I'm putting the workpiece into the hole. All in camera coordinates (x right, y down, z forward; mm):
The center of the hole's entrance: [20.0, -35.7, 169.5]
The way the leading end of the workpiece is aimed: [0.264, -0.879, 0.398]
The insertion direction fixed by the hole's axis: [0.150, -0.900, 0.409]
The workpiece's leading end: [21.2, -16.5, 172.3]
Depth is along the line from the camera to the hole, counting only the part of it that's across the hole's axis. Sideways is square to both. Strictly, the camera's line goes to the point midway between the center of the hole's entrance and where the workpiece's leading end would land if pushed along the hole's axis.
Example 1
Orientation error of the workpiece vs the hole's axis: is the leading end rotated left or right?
right
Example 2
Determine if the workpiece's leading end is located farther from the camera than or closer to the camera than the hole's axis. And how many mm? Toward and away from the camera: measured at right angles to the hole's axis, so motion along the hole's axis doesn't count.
11 mm farther
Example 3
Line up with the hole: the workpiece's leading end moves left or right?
left
